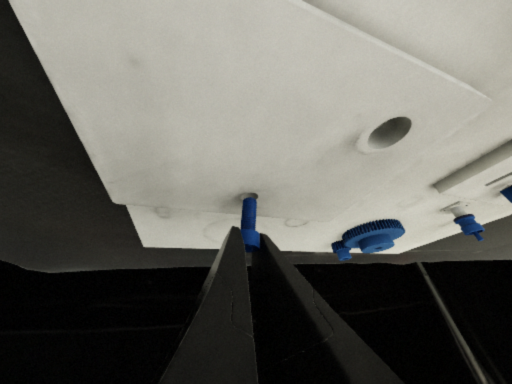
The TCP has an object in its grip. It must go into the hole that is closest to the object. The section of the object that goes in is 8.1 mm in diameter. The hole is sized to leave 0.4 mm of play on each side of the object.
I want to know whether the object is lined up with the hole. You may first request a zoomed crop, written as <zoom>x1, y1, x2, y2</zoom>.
<zoom>210, 160, 310, 260</zoom>
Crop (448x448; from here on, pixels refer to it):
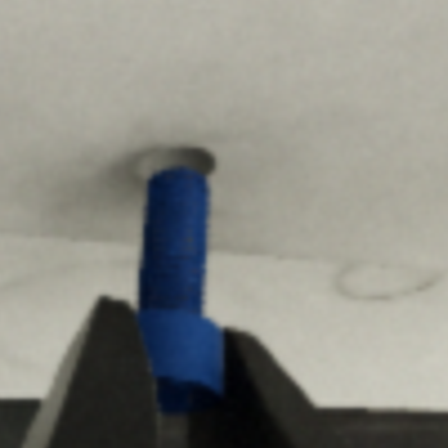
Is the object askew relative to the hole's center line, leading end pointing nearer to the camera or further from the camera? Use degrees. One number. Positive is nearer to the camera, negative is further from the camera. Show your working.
Leading end at (178, 184)
20 mm back along its center line: (168, 329)
If it were straight, that would be at (189, 329)
The difference has a component of 0.8 px nearer to the camera
At about 3.39 px/mm, that's 0.8 / 3.39 = 0.2 mm
Its back end leans asin(0.2 / 20) = 1° that way, so its leading end points further from the camera
Answer: -1
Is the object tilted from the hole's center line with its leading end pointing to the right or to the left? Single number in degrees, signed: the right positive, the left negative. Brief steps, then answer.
Leading end at (178, 184)
20 mm back along its center line: (168, 329)
If it were straight, that would be at (189, 329)
The difference has a component of 20.9 px to the left
At about 8.61 px/mm, that's 20.9 / 8.61 = 2.4 mm
Its back end leans asin(2.4 / 20) = 7° that way, so its leading end points to the right
Answer: 7
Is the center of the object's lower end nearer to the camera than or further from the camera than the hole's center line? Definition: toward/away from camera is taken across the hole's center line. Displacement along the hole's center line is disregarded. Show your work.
Leading end at (178, 184), hole at (182, 166)
Gap along the axis ≈ 4.1 mm
Pushed straight in, it lands at (177, 159)
Its miss has a component of 7.6 px nearer to the camera
Scale that way ≈ 4.17 px/mm
Offset = 7.6 / 4.17 = 1.8 mm
Answer: Nearer
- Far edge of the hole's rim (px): (183, 184)
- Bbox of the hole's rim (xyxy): [149, 147, 215, 184]
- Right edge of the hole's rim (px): (216, 163)
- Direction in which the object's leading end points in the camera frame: [0.04, -0.81, 0.59]
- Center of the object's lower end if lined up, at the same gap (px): (184, 191)
